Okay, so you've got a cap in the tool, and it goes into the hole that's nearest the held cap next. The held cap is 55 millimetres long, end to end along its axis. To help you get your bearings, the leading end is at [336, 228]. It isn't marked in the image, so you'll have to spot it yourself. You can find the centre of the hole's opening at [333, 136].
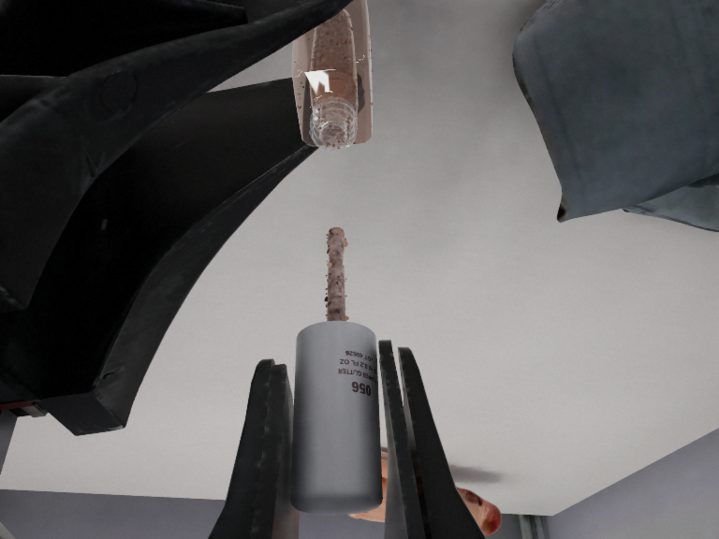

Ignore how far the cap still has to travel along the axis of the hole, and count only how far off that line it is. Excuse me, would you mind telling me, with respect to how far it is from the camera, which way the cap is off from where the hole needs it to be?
Too near the camera

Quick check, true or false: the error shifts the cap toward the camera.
True

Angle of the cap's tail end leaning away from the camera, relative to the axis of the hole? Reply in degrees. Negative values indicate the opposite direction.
4

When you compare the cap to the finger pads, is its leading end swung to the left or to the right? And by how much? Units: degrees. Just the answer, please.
Right, 1°

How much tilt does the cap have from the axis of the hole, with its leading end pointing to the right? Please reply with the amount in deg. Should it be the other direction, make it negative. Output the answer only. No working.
0
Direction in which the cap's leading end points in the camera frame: [-0.02, -0.84, 0.54]

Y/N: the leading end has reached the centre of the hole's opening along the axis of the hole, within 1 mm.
No
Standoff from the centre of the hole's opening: 34.6 mm
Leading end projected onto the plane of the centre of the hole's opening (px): [335, 119]
